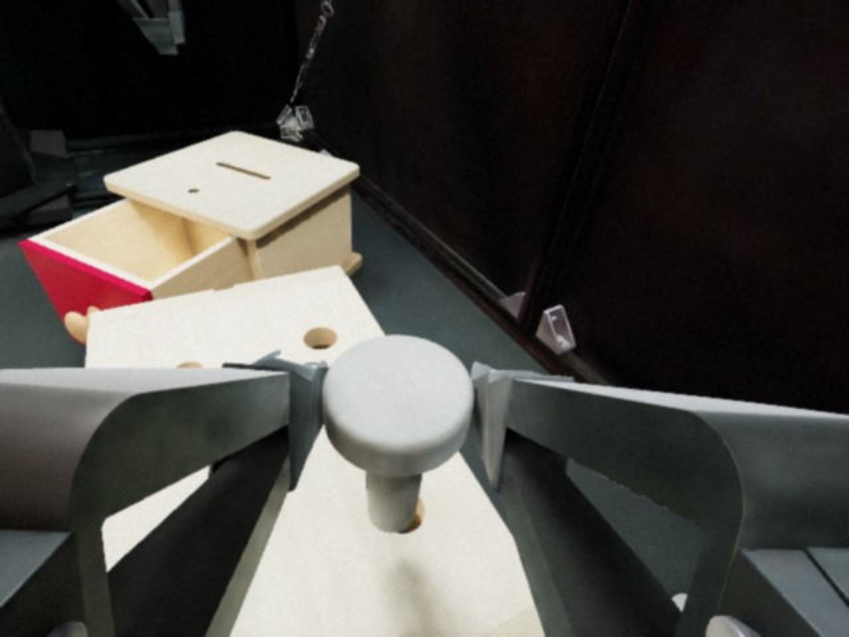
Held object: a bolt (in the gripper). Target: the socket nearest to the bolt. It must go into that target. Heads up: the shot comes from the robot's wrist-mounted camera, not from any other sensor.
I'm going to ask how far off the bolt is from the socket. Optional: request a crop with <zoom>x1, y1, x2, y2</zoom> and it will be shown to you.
<zoom>200, 300, 510, 610</zoom>
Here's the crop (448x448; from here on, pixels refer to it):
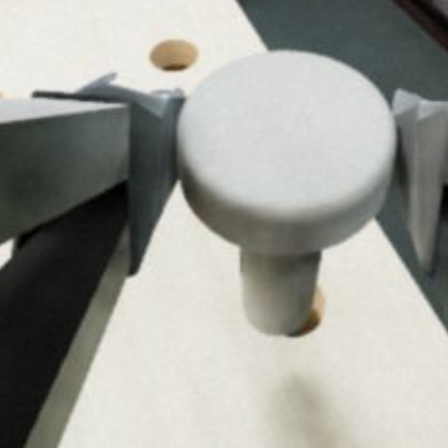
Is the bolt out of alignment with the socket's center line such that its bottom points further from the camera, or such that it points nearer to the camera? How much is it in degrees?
Nearer, 1°
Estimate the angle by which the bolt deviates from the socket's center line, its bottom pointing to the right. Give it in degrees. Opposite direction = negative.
1
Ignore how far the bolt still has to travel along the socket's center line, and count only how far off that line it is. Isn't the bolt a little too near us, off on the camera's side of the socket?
Yes
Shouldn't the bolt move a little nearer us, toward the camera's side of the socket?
No
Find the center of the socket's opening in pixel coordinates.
(292, 304)
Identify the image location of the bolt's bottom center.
(277, 302)
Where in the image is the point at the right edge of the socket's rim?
(325, 307)
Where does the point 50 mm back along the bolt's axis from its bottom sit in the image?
(287, 140)
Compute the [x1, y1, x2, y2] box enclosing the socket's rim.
[260, 273, 325, 337]
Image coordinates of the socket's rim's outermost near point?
(289, 337)
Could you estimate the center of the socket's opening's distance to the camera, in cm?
16.9 cm
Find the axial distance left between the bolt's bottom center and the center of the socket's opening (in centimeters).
2.10 cm
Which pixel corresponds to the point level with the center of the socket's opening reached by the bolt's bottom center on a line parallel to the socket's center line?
(273, 347)
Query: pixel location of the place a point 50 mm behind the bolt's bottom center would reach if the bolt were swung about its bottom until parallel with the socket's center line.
(292, 145)
